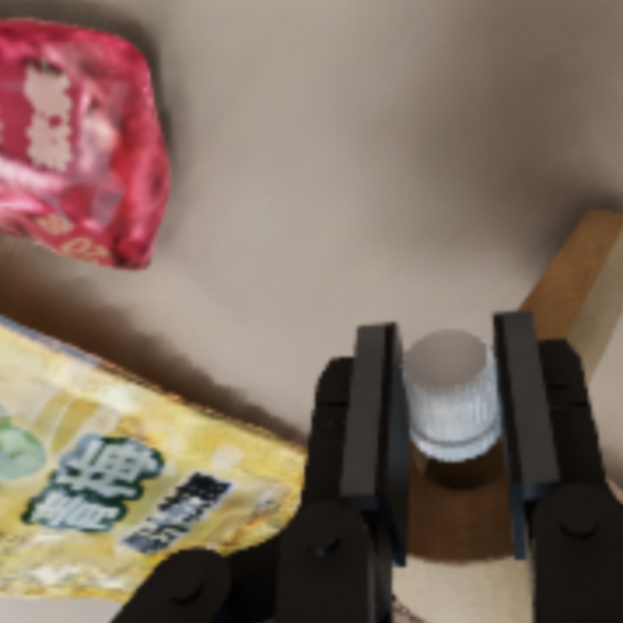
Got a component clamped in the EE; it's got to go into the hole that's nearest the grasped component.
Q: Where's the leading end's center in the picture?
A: (456, 425)

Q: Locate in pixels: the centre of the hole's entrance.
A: (465, 445)

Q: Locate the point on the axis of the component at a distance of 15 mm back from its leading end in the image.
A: (449, 369)

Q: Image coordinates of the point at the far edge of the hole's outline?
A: (456, 406)

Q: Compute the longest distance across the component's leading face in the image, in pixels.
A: 96 px

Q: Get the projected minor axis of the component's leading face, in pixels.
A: 74 px

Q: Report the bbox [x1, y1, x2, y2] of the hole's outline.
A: [414, 405, 517, 490]

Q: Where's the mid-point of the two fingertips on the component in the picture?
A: (450, 381)

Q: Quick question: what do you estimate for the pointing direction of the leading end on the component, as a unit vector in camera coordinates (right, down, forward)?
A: [0.12, 0.66, 0.74]

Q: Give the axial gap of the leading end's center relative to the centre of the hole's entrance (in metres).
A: 0.0153 m

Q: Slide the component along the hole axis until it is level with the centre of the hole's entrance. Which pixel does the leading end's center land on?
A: (467, 470)

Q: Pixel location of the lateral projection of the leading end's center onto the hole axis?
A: (455, 399)

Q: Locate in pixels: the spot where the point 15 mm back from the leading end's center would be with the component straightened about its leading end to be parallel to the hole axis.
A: (444, 372)

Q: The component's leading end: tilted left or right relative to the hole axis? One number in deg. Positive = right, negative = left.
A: -4

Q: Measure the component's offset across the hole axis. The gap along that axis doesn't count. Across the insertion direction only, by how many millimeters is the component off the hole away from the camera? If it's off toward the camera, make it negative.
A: -6.2 mm

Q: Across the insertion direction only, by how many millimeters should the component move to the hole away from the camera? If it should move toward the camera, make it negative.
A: +6.2 mm

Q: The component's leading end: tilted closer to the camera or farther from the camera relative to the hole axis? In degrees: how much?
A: Closer, 2°
